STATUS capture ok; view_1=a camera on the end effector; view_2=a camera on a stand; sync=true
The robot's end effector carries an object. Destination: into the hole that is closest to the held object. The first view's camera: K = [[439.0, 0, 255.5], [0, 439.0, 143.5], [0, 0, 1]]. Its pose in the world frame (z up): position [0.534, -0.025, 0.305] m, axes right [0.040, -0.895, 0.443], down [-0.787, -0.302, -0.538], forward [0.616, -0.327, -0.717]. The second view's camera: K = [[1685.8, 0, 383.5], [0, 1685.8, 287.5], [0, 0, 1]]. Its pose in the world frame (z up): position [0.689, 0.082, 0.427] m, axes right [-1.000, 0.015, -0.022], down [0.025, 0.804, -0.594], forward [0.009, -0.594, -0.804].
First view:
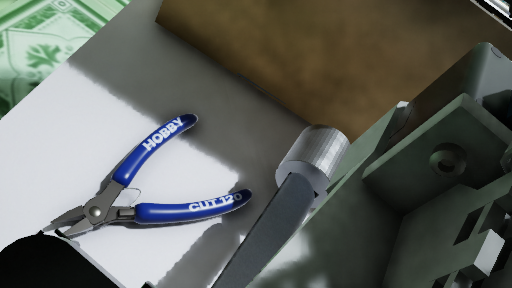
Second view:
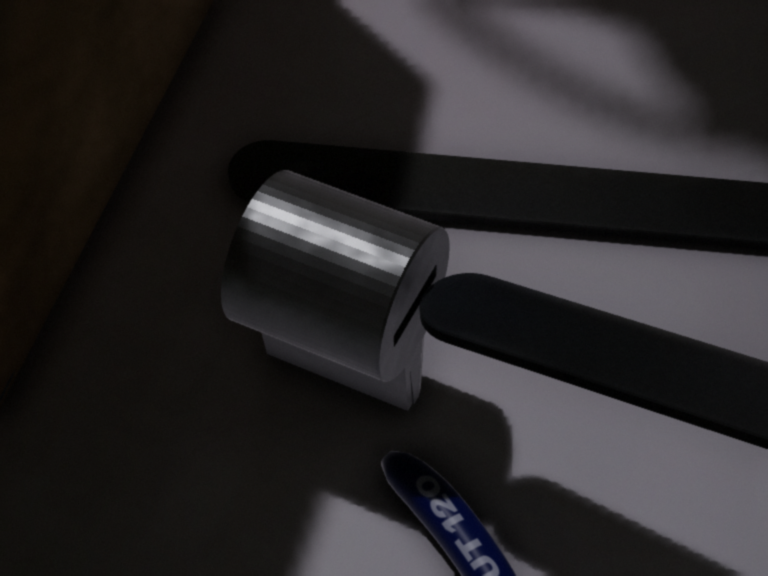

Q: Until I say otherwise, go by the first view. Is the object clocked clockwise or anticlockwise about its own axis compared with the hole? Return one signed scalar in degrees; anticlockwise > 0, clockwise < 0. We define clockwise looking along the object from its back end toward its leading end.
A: -10

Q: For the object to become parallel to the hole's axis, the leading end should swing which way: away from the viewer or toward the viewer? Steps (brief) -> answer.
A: If it were straight, the object would be seen about 46° from end-on
It's seen about 37° from end-on
Its back end leans 46 - 37 = 9° toward the viewer, so its leading end points away from the viewer
So: Toward

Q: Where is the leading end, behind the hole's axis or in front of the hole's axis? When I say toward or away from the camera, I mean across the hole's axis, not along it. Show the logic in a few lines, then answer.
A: The first view: leading end at [305, 180], hole at [303, 185]
The second view: leading end at [425, 295], hole at [415, 305]
Let g be the gap along the axis, d the offset away from the first view's camera, and s the offset to the right in the first view
s ≈ -0.1 mm
In the first view it looks -3.3 mm out along the axis: 0.73 g + 0.69 d = -3.3
In the second view it looks 1.4 mm out along the axis: 0.97 g + 0.24 d + 0.09 s = 1.4
Solving: g = 3.6 mm, d = -8.6 mm
So: In front
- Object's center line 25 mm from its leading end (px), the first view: [291, 203]
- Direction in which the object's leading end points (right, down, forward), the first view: [0.40, -0.45, 0.80]
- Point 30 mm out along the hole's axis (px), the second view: [532, 350]
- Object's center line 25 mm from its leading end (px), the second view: [523, 326]
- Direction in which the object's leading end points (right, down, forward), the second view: [-0.86, -0.28, 0.42]
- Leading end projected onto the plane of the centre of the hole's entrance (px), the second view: [411, 289]
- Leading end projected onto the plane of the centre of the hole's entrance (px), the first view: [307, 176]

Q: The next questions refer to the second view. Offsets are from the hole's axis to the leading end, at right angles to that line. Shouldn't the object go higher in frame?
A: No

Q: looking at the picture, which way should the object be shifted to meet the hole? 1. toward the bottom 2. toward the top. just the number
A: 1
